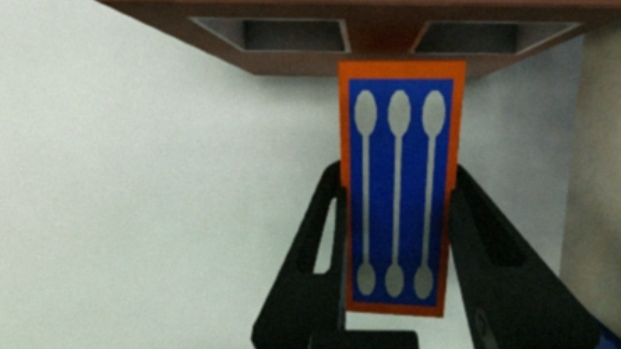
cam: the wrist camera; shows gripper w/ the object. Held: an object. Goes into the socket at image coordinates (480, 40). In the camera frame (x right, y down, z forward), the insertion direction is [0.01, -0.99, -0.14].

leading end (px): [400, 60]
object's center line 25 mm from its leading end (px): [398, 135]
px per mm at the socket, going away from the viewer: 0.9
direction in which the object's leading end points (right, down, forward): [0.00, -0.95, -0.31]
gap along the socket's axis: 6.1 mm
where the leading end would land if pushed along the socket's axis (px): [401, 41]
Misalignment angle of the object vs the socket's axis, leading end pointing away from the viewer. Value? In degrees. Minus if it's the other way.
-10
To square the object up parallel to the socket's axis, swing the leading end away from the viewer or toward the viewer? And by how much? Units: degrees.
10° away
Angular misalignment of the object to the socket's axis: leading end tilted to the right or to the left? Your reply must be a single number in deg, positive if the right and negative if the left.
1
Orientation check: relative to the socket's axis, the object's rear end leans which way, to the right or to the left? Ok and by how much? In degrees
1° left
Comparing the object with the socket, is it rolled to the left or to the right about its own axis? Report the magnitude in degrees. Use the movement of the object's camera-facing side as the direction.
5° left
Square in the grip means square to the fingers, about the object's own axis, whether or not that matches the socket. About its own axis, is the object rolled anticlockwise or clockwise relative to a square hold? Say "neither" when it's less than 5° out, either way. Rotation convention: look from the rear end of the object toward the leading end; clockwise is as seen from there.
anticlockwise
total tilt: 10°
